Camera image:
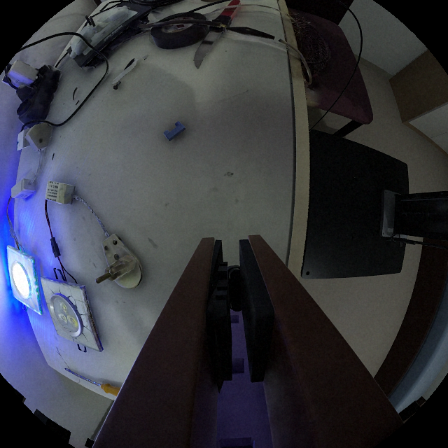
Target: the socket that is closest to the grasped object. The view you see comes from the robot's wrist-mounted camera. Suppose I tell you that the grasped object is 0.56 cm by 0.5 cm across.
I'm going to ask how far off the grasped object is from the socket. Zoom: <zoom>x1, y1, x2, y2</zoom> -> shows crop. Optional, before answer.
<zoom>100, 238, 310, 448</zoom>
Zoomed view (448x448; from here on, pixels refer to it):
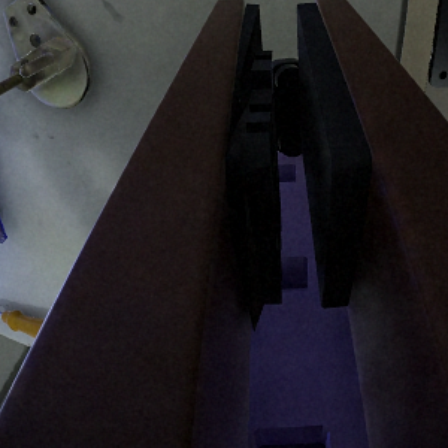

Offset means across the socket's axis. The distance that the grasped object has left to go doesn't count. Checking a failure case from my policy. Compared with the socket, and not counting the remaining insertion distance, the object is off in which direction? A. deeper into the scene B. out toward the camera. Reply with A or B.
B

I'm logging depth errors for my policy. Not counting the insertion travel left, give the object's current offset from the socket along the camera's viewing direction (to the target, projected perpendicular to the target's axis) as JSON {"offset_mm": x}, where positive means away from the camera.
{"offset_mm": -1.9}

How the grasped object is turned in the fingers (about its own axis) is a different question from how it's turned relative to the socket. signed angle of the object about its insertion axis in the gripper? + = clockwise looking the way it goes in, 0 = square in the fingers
-11°

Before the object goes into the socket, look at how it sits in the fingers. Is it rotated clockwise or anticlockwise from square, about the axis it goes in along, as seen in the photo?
It's rotated anticlockwise from square.

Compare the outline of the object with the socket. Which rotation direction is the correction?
Clockwise

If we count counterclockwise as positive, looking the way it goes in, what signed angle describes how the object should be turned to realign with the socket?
-11°

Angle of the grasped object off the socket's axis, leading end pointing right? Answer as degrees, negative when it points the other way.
0

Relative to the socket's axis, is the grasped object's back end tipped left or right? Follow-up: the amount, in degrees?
0 deg

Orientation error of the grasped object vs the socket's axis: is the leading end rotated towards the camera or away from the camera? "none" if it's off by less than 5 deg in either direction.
none

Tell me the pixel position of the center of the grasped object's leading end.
(290, 151)

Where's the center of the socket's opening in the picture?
(283, 272)

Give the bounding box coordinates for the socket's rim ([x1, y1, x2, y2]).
[258, 256, 309, 289]

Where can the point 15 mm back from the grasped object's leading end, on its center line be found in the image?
(287, 74)

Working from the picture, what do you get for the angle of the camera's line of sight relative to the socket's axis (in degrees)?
43 deg

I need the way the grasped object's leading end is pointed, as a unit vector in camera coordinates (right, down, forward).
[0.05, 1.00, 0.06]

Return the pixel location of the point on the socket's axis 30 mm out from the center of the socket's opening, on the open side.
(279, 165)

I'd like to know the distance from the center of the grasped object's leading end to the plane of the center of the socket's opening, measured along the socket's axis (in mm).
34.1 mm

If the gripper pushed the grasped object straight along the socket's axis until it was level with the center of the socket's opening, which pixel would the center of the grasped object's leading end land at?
(294, 277)

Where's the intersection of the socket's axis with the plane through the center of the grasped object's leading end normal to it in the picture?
(278, 147)
